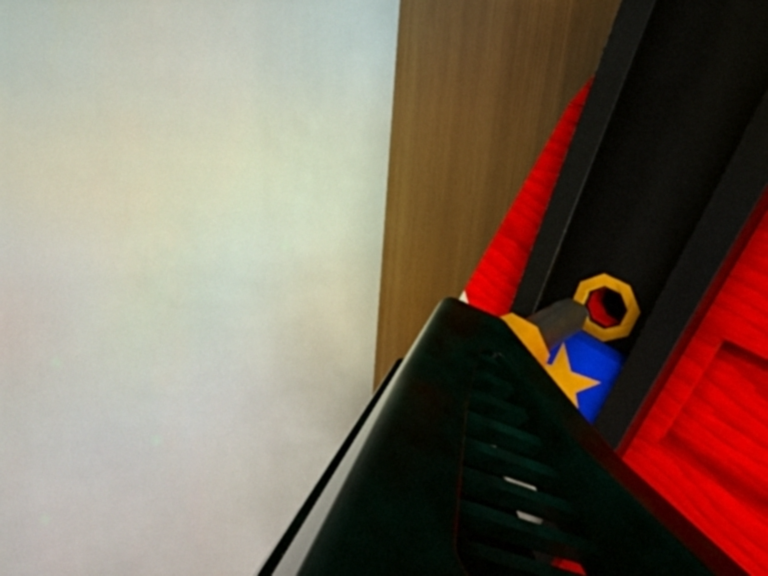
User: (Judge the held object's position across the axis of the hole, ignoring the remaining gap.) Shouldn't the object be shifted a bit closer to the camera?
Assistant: Yes
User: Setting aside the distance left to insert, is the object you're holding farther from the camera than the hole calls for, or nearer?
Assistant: Farther
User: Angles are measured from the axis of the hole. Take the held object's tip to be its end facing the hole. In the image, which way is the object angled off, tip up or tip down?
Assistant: Tip up
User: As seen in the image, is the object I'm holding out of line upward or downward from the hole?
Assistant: upward
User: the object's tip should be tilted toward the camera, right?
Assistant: yes
